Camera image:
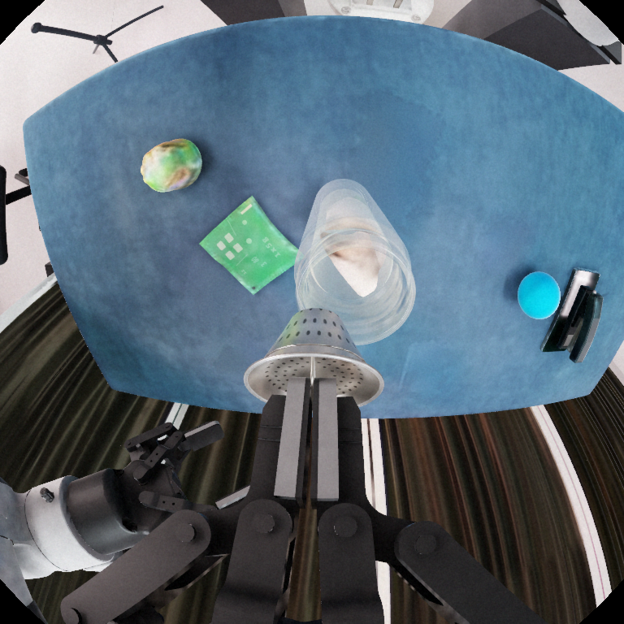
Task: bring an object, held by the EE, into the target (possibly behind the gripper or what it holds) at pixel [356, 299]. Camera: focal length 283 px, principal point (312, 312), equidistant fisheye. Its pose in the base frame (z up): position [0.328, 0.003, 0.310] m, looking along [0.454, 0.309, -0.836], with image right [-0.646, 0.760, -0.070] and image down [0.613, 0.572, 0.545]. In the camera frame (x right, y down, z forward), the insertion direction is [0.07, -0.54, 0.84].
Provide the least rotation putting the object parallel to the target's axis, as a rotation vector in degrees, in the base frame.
[12, -12, 0]
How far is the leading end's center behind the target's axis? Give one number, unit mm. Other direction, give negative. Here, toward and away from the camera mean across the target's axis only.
-2.0
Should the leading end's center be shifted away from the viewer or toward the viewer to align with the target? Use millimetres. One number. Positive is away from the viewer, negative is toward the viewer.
2.0
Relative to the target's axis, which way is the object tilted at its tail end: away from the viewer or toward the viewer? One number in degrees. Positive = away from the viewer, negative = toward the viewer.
17
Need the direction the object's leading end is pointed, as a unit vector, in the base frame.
[-0.21, -0.21, -0.95]
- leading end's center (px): (316, 324)
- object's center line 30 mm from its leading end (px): (312, 398)
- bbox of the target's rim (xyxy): [302, 248, 409, 341]
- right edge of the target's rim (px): (409, 298)
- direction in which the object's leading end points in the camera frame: [0.05, -0.77, 0.64]
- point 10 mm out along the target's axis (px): (357, 311)
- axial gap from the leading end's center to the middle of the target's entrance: 22.3 mm
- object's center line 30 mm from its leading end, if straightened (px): (310, 382)
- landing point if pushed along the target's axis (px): (319, 295)
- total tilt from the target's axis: 17 deg
